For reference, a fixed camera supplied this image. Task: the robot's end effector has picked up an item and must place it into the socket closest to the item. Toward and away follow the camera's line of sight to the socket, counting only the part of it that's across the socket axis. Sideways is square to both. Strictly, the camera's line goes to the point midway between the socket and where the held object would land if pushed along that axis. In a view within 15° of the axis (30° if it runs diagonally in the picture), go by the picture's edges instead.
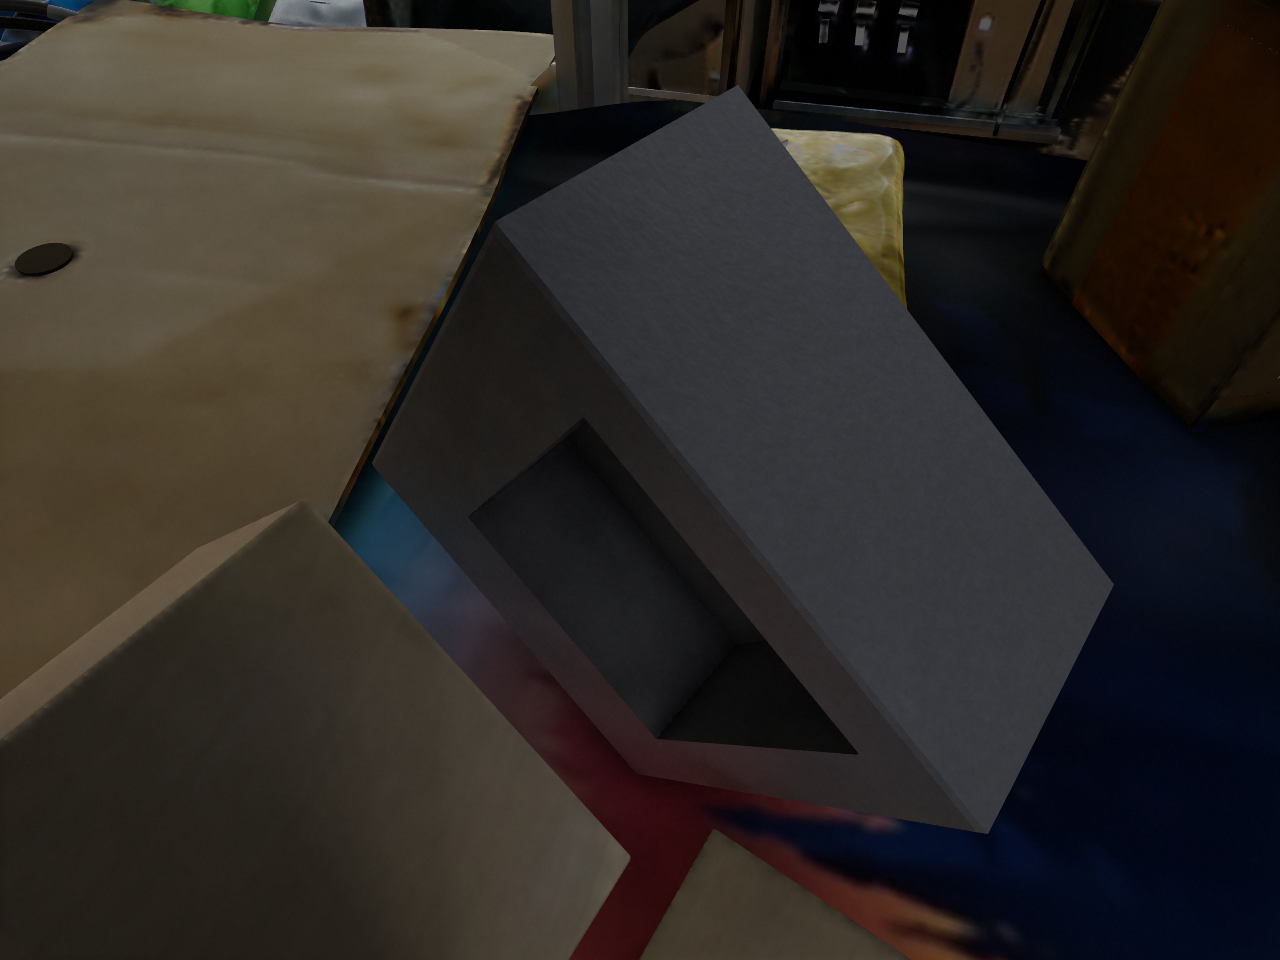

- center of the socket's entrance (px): (627, 614)
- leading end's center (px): (388, 681)
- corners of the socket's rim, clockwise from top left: (467, 516), (583, 416), (859, 754), (655, 738)
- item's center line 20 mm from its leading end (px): (273, 802)
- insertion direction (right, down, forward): [0.64, -0.58, 0.50]
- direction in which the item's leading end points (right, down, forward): [0.55, -0.62, 0.56]
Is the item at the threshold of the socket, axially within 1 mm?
no
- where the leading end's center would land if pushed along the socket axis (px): (560, 529)
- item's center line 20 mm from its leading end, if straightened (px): (263, 793)
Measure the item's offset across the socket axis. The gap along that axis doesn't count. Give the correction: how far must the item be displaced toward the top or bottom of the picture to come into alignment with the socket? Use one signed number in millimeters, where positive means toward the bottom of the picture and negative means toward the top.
+18 mm
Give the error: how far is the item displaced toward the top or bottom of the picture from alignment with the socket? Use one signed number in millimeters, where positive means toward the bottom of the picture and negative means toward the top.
-18 mm
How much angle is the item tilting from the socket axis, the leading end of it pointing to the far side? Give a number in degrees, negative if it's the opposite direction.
+4.1
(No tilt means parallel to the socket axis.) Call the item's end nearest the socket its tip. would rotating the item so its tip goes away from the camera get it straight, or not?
no
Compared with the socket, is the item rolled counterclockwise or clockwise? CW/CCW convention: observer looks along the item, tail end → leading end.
clockwise
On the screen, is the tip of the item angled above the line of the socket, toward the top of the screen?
Yes
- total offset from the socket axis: 18 mm
